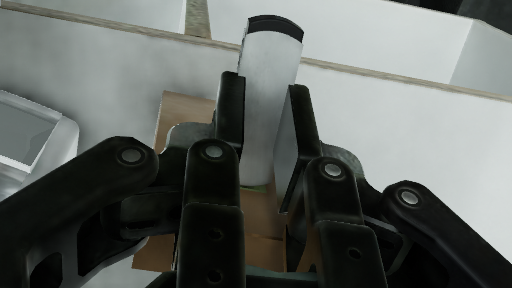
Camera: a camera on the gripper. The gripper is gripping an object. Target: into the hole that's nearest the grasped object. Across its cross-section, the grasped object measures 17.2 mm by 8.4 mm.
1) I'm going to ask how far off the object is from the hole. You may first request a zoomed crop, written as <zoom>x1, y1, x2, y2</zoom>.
<zoom>80, 0, 350, 270</zoom>
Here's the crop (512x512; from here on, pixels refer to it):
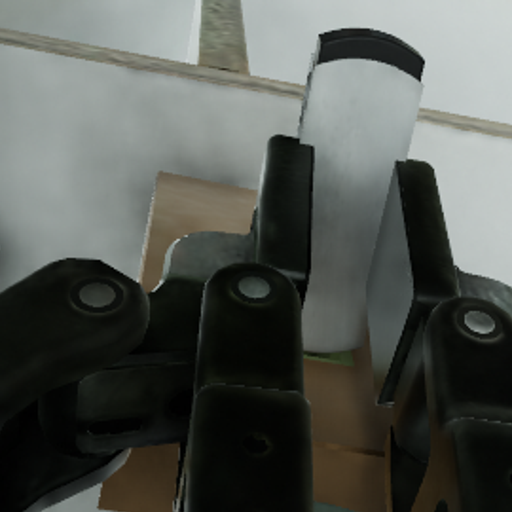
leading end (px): (309, 348)
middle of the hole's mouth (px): (289, 339)
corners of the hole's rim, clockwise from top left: (238, 318), (336, 335), (341, 361), (239, 343)
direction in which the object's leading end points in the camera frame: [-0.19, 0.90, 0.39]
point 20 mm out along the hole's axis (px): (315, 238)
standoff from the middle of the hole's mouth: 0 mm
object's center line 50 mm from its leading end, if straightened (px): (384, 75)
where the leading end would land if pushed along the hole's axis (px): (308, 350)
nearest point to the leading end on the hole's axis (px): (289, 337)

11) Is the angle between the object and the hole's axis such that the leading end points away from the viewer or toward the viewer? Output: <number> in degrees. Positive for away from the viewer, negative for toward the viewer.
0

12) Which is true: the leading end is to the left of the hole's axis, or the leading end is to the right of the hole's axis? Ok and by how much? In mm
right, 4 mm

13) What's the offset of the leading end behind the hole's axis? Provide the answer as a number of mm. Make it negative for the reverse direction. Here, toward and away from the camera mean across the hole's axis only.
-2

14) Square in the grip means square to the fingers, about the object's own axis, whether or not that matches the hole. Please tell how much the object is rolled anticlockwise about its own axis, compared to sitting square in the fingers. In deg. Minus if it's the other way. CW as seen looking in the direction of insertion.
1

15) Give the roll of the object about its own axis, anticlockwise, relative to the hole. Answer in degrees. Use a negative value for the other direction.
-1
